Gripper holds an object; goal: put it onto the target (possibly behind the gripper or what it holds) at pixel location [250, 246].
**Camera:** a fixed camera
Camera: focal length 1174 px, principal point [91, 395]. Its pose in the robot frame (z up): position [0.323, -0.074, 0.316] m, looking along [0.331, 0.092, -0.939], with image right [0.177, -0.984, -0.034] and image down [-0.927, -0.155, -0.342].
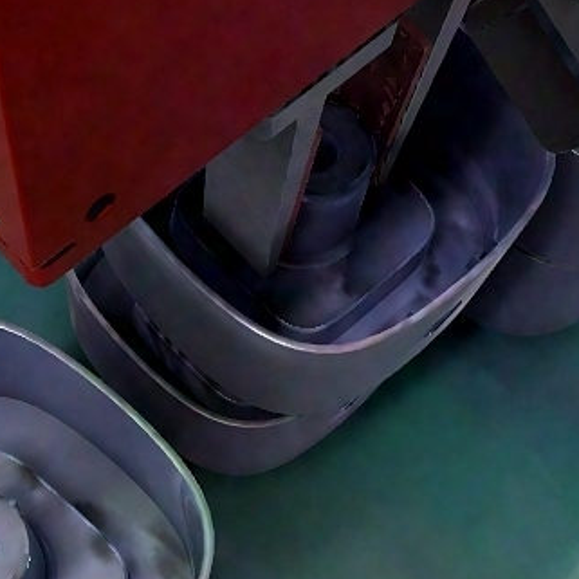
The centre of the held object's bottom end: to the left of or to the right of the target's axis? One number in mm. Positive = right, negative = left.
8.7

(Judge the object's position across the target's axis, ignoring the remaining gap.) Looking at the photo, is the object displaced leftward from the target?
No

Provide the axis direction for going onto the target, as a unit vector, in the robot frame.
[0.00, 0.00, -1.00]

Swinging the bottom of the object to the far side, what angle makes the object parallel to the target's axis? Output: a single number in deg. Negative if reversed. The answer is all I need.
-2

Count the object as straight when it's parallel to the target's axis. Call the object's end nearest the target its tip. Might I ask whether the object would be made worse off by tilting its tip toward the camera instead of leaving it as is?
No

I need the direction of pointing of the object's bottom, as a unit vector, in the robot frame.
[0.03, 0.01, -1.00]

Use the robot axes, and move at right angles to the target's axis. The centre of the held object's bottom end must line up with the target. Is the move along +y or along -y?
+y
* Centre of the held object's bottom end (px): [292, 230]
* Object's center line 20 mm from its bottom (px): [304, 190]
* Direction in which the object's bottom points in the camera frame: [0.03, 0.31, 0.95]
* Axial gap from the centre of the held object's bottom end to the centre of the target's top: 8.5 mm
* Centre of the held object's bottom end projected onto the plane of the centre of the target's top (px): [287, 247]
